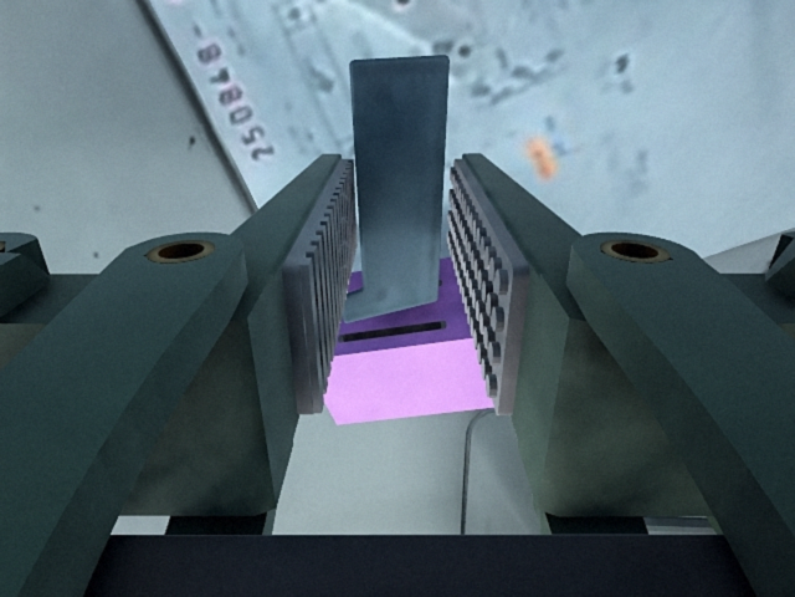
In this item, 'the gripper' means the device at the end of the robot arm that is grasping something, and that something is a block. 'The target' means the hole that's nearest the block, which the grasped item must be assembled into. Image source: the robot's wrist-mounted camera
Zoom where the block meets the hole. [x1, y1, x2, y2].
[120, 0, 610, 490]
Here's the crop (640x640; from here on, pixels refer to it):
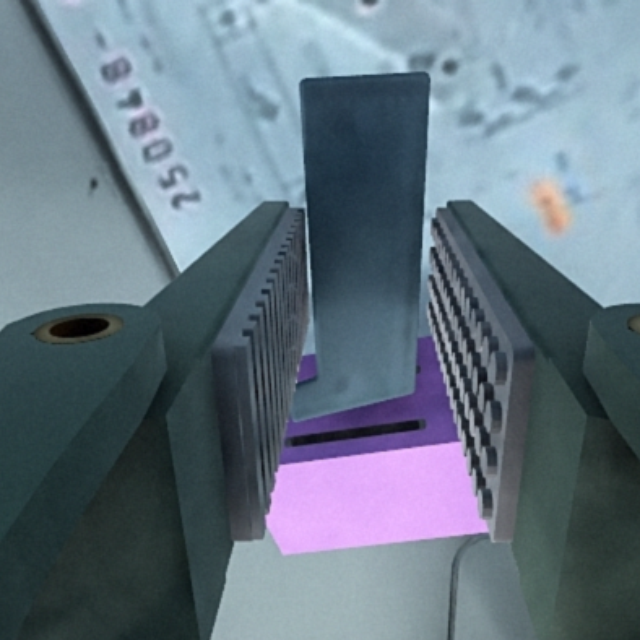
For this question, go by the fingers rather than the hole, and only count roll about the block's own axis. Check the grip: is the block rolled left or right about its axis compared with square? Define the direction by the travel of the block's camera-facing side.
right
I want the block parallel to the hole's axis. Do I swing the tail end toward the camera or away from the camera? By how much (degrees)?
toward, 10 degrees
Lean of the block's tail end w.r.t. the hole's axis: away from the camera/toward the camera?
away
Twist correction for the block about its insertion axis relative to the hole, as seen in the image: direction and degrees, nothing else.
clockwise 25°
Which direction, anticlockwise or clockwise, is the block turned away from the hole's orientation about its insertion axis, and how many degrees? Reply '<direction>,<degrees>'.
anticlockwise,25
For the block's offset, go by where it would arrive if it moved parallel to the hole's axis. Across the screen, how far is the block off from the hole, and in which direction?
1.7 mm to the right
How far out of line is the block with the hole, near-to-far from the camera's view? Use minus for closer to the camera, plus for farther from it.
-2.3 mm
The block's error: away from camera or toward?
Toward the camera.
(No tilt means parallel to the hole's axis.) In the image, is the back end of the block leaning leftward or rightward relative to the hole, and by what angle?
Rightward, 16°
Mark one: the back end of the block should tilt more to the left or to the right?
left
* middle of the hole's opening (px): (354, 433)
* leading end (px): (354, 407)
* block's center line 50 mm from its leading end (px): (362, 170)
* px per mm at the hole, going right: 4.4
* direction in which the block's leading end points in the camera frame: [-0.03, 0.84, 0.55]
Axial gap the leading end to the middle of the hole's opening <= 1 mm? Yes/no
no
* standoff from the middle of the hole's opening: 10.7 mm
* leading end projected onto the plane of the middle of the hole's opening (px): (363, 438)
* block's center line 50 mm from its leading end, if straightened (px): (291, 202)
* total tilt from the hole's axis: 19 degrees
